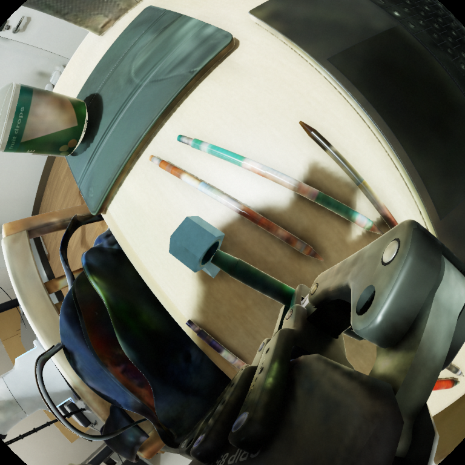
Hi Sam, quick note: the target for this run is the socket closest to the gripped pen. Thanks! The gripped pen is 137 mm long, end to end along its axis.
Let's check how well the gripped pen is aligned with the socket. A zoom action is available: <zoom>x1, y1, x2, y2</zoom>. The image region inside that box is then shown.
<zoom>170, 220, 270, 320</zoom>
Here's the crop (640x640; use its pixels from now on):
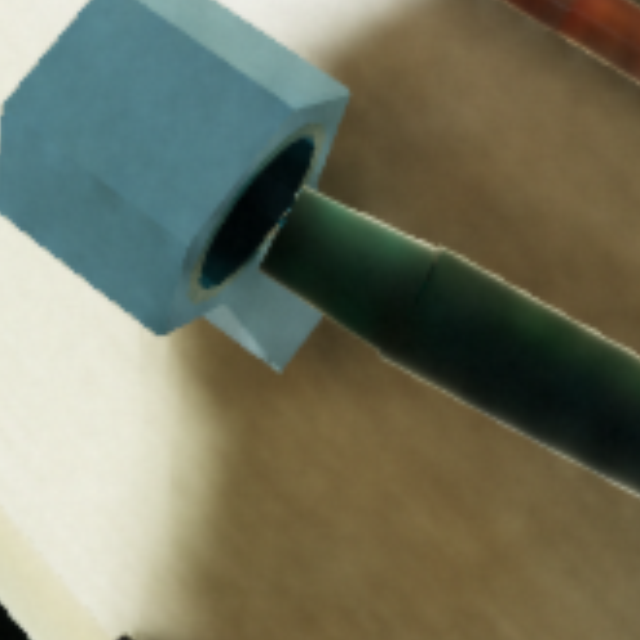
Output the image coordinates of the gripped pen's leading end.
[278, 227]
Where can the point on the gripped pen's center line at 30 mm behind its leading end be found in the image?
[559, 384]
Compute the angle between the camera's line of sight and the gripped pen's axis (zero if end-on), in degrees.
89.7 deg
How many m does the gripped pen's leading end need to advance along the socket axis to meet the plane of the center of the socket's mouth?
0.0018 m
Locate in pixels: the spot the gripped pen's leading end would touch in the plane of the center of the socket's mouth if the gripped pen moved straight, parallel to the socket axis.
[263, 216]
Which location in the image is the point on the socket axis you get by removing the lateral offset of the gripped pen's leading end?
[273, 224]
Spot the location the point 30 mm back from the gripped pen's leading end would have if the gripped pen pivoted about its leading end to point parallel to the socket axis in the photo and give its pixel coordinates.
[550, 415]
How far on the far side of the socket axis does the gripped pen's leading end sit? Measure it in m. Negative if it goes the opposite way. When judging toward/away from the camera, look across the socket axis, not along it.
0.0021
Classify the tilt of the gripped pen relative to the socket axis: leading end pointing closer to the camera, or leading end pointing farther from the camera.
closer
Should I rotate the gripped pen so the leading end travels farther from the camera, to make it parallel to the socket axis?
yes
